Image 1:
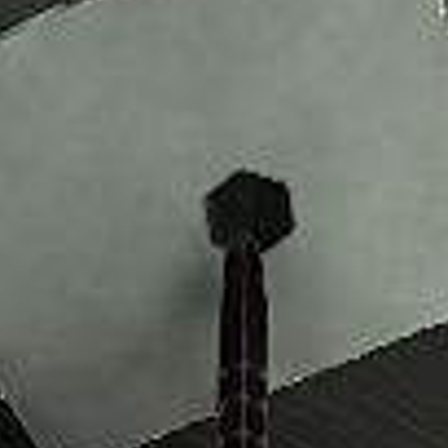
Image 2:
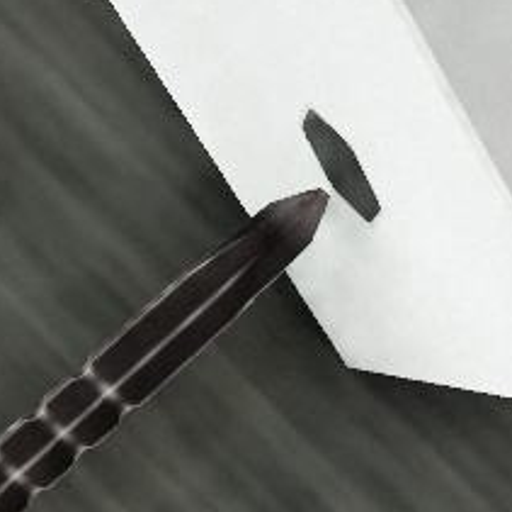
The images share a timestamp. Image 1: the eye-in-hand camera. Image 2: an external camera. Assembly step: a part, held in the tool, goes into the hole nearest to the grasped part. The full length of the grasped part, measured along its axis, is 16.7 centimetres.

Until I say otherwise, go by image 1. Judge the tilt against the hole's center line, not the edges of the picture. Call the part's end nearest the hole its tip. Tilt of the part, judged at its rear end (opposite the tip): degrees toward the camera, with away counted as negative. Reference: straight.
-13°
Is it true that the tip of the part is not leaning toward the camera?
No
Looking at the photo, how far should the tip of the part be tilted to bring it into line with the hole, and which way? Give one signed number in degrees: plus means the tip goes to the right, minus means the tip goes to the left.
-2°
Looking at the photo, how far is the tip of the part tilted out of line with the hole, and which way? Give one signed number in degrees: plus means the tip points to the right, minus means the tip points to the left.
2°
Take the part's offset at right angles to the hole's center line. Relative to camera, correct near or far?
Near
